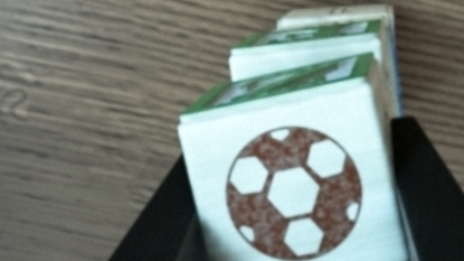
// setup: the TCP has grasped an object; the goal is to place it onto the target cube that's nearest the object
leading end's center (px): [313, 148]
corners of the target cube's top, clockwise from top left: [226, 49], [381, 31], [399, 184], [246, 202]
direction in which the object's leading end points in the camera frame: [0.04, -0.06, 1.00]
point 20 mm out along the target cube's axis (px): [304, 139]
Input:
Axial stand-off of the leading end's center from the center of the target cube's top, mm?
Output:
Can't tell exactly from nearly end-on: about 5 to 25 mm. A look from the side would help.
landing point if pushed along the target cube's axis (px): [319, 132]
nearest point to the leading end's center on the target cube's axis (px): [307, 132]
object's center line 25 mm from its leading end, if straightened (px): [300, 185]
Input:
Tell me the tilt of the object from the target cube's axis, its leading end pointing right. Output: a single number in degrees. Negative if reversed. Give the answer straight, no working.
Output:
+1.1
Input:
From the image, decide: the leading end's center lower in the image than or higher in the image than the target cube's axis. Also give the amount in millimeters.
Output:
lower, 2.8 mm
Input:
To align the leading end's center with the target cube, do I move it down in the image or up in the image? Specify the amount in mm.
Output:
up, 2.8 mm
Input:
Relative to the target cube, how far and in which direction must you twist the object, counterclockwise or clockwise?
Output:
Twist it 5.6° clockwise.
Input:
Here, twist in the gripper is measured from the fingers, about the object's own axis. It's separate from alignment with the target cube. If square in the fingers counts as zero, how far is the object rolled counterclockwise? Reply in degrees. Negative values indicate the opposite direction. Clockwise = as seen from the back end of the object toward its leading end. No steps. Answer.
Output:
+5.2
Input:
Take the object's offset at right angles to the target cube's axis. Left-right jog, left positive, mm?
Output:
1.1 mm
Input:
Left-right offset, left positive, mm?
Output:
-1.1 mm
